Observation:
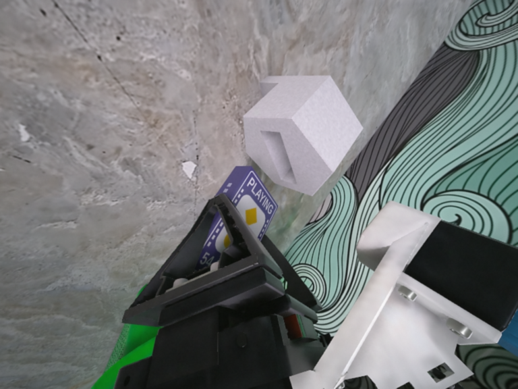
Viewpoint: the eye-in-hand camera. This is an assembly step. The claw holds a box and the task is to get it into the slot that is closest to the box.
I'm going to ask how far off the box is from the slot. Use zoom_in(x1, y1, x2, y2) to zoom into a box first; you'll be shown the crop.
zoom_in(160, 100, 370, 310)
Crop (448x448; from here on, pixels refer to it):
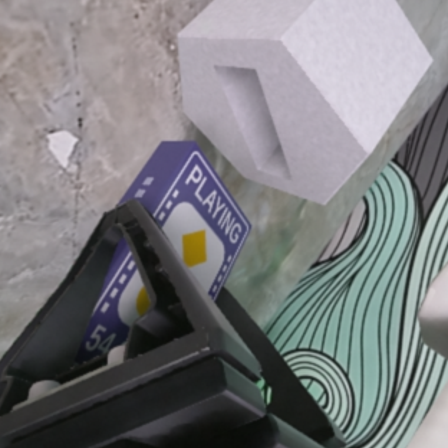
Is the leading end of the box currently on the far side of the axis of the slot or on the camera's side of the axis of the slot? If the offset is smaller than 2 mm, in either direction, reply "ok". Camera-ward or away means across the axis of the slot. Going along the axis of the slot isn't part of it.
Far side
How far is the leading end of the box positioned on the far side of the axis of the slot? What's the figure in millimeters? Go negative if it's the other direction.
+19.0
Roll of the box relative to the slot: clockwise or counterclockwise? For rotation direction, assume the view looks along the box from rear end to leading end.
Counterclockwise
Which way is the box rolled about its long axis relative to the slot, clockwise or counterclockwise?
Counterclockwise
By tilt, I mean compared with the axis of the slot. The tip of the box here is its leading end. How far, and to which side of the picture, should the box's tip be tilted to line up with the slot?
8.9° to the right
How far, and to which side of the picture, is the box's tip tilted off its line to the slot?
8.9° to the left
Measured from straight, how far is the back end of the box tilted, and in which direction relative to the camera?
7.8°, toward the camera
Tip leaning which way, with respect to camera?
Away from the camera.
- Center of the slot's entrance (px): (256, 128)
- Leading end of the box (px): (211, 186)
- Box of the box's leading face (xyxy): [161, 139, 253, 226]
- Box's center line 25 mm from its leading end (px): (185, 230)
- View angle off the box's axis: 62.7°
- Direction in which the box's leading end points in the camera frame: [0.44, -0.79, 0.43]
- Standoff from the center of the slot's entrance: 27.5 mm
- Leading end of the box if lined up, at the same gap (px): (219, 173)
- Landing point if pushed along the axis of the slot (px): (244, 145)
